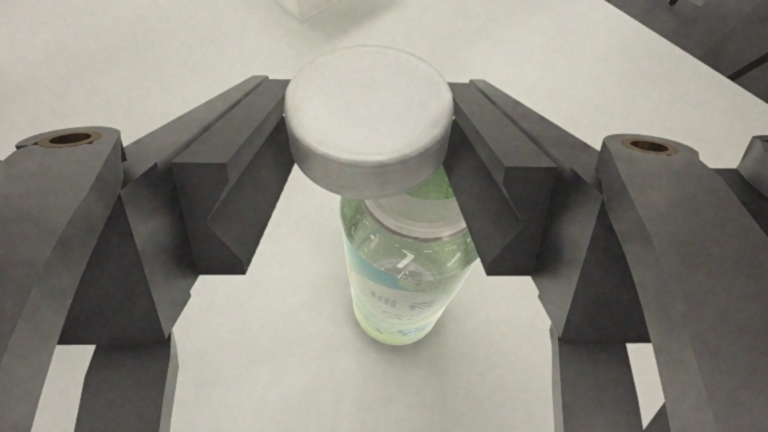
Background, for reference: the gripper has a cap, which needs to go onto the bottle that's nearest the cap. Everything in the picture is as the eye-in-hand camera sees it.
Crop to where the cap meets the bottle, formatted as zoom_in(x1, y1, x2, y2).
zoom_in(200, 0, 610, 410)
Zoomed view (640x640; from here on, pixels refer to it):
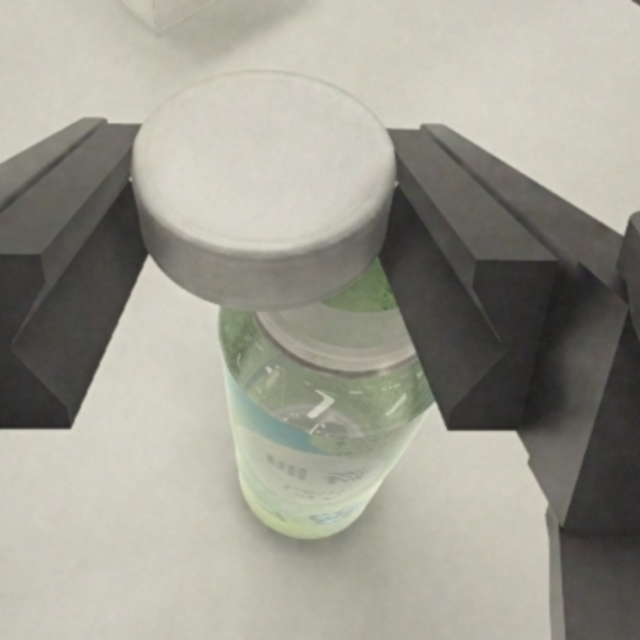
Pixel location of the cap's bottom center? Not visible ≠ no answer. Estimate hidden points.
(264, 210)
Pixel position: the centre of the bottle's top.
(359, 233)
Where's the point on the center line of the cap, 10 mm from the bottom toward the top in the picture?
(264, 165)
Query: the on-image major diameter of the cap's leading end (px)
247 px
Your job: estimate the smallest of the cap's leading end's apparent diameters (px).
185 px
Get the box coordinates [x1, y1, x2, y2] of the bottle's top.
[261, 156, 457, 321]
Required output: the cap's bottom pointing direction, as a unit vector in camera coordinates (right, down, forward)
[-0.03, 0.52, 0.85]
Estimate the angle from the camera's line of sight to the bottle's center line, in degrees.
35 degrees
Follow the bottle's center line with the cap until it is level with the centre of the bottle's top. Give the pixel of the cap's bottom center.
(264, 236)
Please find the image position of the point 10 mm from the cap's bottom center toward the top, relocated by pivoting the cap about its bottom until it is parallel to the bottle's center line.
(264, 170)
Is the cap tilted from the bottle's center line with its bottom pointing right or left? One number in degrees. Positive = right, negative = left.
0
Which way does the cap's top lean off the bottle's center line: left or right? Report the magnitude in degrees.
0 degrees
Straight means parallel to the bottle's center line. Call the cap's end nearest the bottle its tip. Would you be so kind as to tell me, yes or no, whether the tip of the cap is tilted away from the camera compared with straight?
No
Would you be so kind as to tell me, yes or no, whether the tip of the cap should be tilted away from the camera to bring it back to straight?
Yes
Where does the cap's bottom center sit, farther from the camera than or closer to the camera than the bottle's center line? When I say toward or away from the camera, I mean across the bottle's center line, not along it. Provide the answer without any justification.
closer
